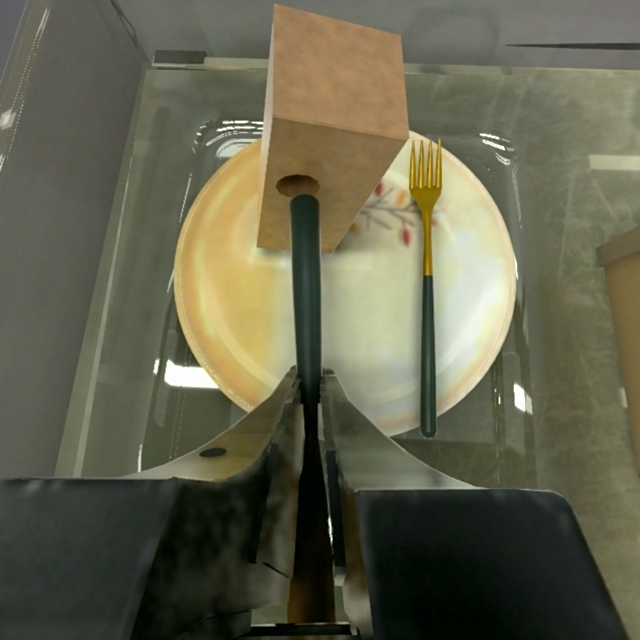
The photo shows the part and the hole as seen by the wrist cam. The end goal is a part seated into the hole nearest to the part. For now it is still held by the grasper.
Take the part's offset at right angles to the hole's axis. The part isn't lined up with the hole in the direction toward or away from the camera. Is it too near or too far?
Too far
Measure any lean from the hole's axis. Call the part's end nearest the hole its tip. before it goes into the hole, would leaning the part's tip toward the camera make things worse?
no
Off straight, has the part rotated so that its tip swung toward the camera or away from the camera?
Away from the camera
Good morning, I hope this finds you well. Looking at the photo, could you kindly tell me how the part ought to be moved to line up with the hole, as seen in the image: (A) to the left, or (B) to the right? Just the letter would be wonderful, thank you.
A
